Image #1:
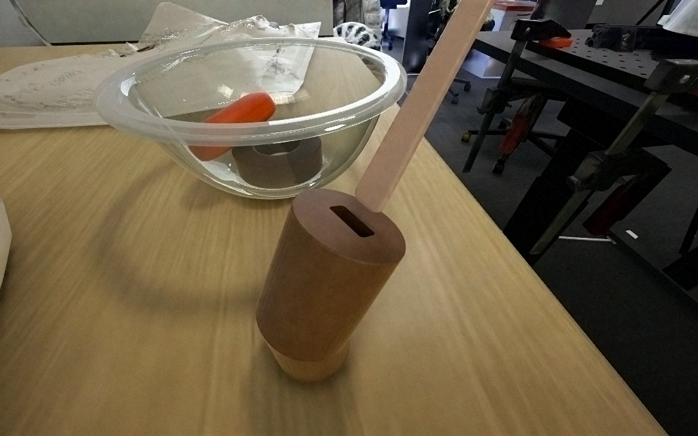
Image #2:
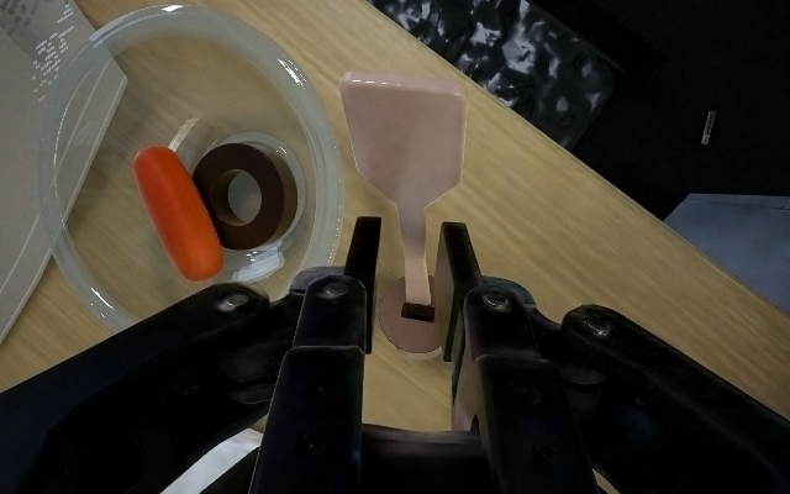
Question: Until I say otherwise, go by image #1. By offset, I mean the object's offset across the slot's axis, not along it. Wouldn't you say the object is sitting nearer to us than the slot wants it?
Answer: No
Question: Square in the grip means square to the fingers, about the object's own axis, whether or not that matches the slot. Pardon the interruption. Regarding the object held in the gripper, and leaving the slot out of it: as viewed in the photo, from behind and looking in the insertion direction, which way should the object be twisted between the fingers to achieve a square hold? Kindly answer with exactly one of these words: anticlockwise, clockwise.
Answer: anticlockwise
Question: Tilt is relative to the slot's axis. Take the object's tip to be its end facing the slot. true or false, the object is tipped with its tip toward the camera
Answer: true
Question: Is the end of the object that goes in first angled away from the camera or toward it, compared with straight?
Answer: toward
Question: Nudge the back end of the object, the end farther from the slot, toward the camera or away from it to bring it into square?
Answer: Toward the camera
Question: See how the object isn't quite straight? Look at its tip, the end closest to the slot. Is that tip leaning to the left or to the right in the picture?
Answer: Left
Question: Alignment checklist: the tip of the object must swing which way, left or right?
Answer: right
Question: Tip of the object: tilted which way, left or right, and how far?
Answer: 2° to the left
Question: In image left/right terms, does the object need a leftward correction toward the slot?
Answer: Yes
